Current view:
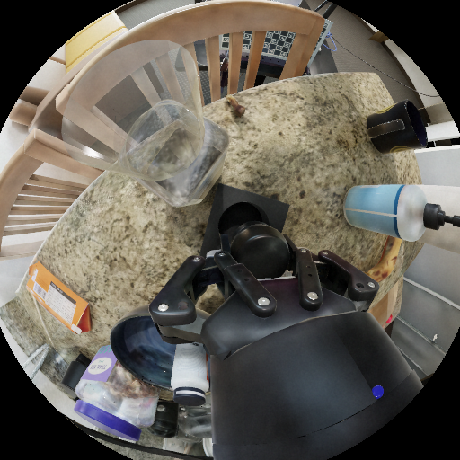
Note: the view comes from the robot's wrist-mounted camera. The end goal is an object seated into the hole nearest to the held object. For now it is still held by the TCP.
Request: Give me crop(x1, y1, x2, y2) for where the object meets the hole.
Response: crop(190, 190, 310, 310)
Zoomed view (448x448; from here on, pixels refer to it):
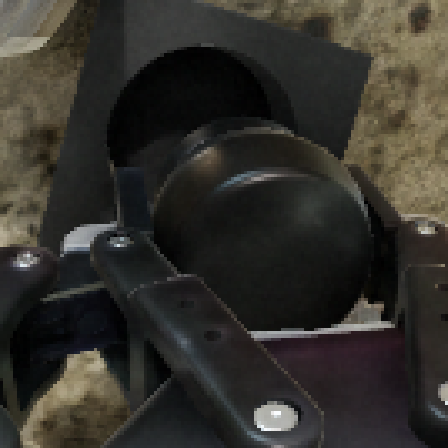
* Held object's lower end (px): (238, 198)
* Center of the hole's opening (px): (204, 143)
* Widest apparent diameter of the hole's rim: 193 px
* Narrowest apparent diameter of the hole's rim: 187 px
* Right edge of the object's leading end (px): (319, 197)
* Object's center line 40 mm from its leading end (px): (270, 262)
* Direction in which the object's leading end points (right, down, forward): [-0.05, -0.28, 0.96]
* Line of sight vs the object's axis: 23°
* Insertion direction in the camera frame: [-0.08, -0.17, 0.98]
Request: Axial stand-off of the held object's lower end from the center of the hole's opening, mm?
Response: Can't tell exactly when looking along the axis: probably 0 to 6 mm. A look from the side would help.
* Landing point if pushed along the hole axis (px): (236, 196)
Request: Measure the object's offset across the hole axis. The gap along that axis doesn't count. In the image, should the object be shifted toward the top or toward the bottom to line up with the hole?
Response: Toward the top
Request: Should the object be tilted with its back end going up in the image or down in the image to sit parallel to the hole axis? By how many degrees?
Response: Up, 6°
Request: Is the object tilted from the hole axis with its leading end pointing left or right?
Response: Right
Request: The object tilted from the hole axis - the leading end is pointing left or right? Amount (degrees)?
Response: Right, 2°
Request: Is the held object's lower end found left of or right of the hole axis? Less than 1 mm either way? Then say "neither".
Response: Right
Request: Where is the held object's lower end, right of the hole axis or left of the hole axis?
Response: Right
